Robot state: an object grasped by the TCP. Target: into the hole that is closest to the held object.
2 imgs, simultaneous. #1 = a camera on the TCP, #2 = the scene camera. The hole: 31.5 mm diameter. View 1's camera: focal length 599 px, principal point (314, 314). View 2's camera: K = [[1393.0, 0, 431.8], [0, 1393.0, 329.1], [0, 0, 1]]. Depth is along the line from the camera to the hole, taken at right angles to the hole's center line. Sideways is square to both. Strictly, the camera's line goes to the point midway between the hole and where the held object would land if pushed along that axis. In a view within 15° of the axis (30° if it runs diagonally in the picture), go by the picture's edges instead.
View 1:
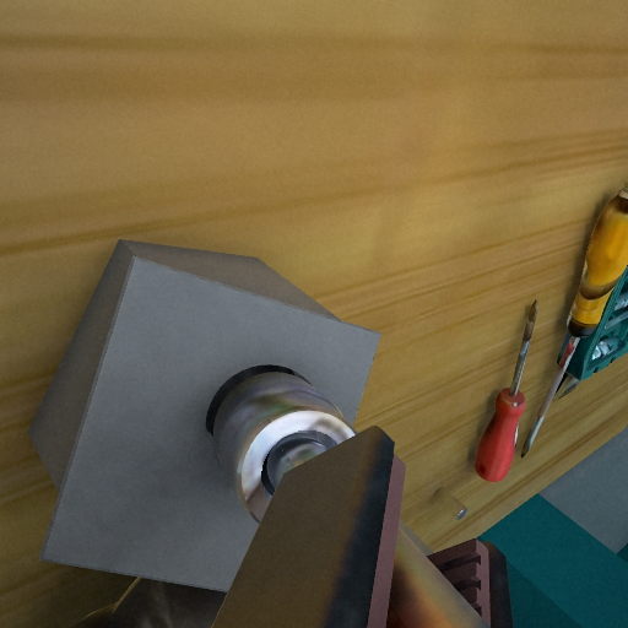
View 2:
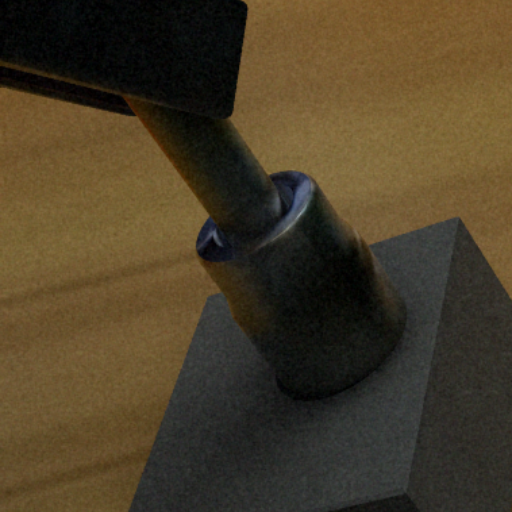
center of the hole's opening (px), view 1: (266, 424)
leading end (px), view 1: (271, 429)
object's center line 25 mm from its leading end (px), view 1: (292, 457)
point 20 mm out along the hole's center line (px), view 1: (280, 446)
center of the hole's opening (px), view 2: (339, 343)
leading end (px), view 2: (344, 342)
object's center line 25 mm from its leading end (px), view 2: (282, 256)
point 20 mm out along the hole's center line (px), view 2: (289, 276)
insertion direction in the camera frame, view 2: [0.46, 0.68, 0.57]
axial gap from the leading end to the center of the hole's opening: 1 mm
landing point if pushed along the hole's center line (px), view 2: (345, 344)
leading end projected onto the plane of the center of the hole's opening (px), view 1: (271, 428)
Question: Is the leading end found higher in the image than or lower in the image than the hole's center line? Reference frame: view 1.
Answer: lower
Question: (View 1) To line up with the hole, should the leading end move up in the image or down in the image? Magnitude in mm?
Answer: up, 1 mm
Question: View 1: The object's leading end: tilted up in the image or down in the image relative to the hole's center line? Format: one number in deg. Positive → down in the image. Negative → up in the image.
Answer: 0.8
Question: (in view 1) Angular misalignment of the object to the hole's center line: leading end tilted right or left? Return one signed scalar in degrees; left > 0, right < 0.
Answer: 0.7
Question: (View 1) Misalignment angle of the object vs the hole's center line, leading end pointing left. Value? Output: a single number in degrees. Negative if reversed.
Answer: 0.7
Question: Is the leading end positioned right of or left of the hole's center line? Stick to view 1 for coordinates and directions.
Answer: right
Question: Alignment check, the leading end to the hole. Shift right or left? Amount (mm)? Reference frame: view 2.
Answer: left, 1 mm
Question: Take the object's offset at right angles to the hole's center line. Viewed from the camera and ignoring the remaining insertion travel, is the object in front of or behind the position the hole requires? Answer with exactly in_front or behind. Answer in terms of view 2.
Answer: in_front
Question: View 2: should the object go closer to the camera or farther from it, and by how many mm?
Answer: farther from the camera, 2 mm
